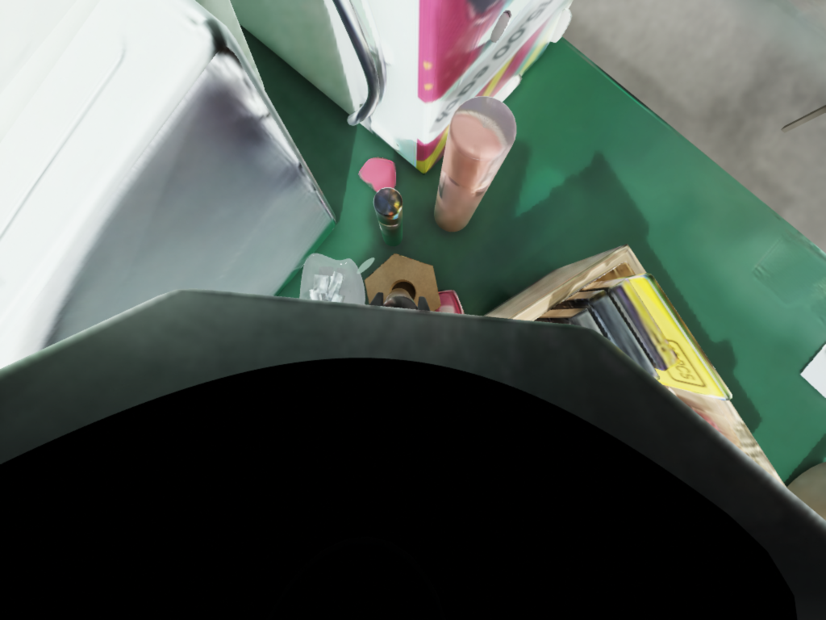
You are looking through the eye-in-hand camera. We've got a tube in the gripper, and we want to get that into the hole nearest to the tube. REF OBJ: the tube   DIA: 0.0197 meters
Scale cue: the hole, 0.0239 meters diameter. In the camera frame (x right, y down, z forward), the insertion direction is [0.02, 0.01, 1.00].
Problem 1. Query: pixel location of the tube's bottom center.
(399, 299)

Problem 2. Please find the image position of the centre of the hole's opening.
(402, 292)

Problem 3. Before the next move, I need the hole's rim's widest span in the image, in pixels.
27

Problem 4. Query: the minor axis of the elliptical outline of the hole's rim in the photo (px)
26

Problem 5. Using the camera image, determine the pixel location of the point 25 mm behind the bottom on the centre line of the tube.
(399, 302)

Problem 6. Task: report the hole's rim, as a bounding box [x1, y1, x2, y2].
[389, 279, 415, 306]

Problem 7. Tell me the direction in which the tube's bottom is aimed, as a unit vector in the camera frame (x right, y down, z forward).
[-0.05, -0.12, 0.99]

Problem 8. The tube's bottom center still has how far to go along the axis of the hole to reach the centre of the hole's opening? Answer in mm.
Can't tell exactly from nearly end-on: about 0 to 22 mm. A side view would help.

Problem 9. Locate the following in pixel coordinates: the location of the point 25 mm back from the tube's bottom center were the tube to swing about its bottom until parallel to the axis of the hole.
(396, 298)

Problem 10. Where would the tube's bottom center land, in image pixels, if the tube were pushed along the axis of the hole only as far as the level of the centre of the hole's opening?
(400, 300)

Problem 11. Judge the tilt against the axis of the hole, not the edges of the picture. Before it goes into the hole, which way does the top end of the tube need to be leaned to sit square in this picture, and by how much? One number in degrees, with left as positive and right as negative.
4°

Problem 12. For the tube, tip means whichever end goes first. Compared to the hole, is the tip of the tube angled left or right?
Left.

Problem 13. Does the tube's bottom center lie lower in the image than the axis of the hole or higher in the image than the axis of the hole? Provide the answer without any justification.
Lower

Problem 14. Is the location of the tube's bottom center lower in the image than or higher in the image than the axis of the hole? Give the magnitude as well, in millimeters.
6.8 mm lower

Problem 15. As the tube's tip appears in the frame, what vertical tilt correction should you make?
Tip tilted down

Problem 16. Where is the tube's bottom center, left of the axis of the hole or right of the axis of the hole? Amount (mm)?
2.1 mm left

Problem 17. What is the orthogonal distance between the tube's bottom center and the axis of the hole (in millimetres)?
7.2

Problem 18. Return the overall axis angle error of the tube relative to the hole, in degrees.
9
